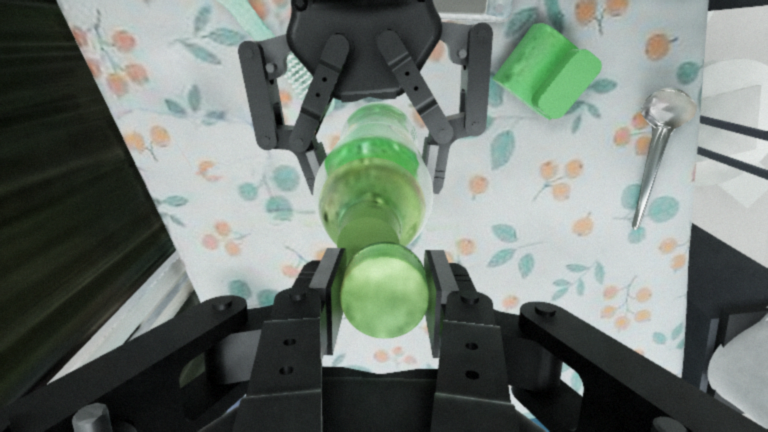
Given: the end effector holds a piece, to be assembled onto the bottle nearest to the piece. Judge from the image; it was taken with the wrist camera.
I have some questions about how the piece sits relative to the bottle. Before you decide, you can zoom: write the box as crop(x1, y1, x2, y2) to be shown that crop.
crop(290, 180, 480, 370)
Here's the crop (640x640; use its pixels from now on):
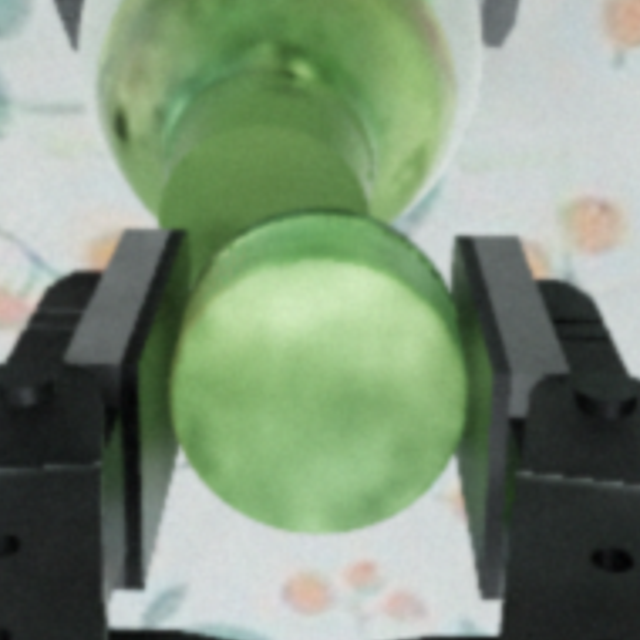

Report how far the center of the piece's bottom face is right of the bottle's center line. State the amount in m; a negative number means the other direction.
0.0073

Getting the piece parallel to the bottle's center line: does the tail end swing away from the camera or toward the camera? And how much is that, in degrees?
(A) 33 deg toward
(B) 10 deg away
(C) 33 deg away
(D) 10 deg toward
B

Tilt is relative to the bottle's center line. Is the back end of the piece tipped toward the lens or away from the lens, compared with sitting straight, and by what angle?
Toward the lens, 10°

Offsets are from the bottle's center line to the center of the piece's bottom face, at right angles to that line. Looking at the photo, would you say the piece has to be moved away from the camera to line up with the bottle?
No
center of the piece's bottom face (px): (320, 339)
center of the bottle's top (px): (264, 223)
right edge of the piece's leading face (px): (458, 349)
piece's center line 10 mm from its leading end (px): (319, 374)
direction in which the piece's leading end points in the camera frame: [0.01, -0.21, 0.98]
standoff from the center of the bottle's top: 0.0162 m
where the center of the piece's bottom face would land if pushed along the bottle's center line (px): (322, 268)
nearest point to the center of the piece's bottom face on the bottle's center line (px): (256, 291)
